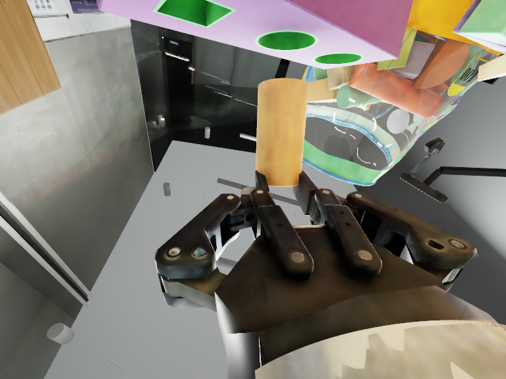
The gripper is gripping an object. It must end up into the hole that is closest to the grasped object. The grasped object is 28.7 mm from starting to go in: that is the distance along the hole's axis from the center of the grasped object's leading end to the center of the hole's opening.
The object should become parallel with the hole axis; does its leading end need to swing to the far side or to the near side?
Near side

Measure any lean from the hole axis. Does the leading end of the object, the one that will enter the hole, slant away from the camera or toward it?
away

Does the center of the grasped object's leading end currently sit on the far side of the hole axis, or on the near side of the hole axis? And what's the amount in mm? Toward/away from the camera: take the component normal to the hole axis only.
Unclear from this view: probably between 7.0 mm to the near side and 3.0 mm to the far side. A closer look or another angle would help.

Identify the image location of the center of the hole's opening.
(286, 42)

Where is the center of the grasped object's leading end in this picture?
(283, 85)

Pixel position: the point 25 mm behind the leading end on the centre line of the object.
(281, 119)

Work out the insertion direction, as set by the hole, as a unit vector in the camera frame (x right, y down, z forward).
[0.03, -0.93, -0.37]

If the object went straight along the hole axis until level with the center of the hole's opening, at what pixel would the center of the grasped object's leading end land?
(286, 40)

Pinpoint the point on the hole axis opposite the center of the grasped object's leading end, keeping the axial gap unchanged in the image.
(282, 86)

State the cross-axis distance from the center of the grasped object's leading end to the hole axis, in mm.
4.2
